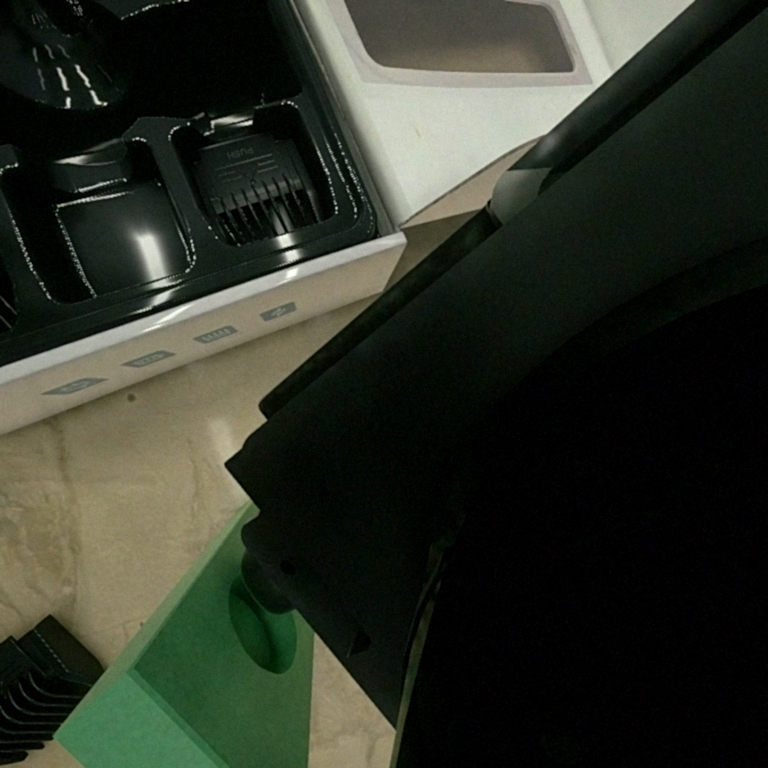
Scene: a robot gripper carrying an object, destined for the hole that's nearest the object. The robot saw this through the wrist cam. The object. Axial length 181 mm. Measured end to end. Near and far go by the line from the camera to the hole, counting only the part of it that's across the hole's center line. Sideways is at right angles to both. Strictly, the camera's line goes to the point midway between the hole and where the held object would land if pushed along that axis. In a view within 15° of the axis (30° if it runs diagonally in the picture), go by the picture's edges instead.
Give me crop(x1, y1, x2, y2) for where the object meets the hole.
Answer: crop(100, 480, 350, 730)
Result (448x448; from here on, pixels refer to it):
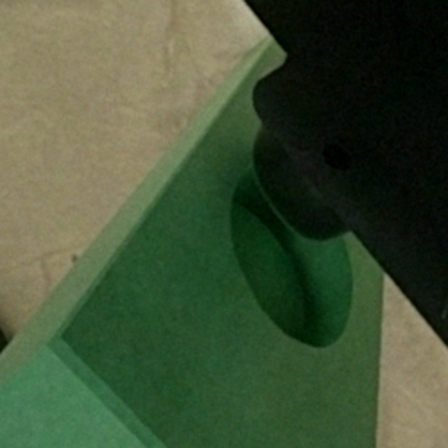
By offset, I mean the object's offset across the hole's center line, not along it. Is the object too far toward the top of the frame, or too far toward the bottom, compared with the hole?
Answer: Too far toward the top
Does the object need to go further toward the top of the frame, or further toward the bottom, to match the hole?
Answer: Further toward the bottom
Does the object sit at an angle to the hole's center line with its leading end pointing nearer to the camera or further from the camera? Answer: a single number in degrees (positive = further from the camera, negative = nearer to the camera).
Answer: -6
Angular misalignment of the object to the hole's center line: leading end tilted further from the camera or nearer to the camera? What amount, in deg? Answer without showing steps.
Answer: 6 deg nearer
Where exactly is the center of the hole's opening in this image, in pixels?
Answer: (295, 243)
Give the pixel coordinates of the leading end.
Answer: (280, 191)
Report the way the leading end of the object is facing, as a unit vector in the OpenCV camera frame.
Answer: [-0.76, 0.59, -0.28]
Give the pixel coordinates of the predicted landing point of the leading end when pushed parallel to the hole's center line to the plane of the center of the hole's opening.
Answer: (271, 199)
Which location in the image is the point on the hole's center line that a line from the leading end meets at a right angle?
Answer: (305, 234)
